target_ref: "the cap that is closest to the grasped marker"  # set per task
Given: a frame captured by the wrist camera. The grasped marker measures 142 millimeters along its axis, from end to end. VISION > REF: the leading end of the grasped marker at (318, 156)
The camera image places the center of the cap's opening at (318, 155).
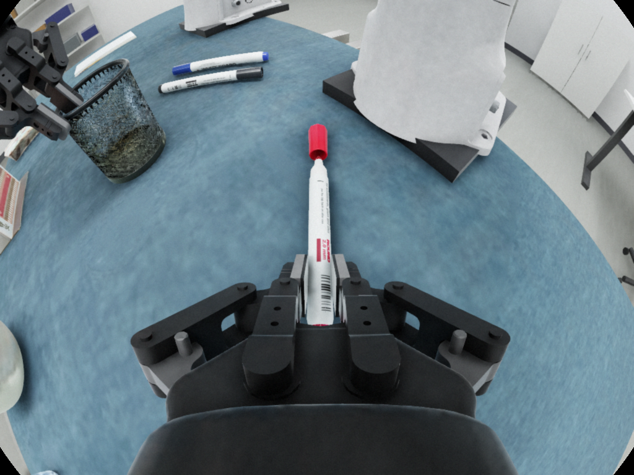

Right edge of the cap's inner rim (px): (326, 155)
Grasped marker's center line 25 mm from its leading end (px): (318, 178)
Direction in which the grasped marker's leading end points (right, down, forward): [0.00, -0.87, 0.49]
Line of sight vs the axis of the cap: 47°
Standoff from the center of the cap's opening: 1.8 mm
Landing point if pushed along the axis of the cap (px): (318, 155)
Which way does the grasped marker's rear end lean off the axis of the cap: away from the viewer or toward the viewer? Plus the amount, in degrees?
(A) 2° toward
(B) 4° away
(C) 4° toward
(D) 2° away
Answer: C
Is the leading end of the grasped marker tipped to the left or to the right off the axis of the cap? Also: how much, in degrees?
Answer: 1° right
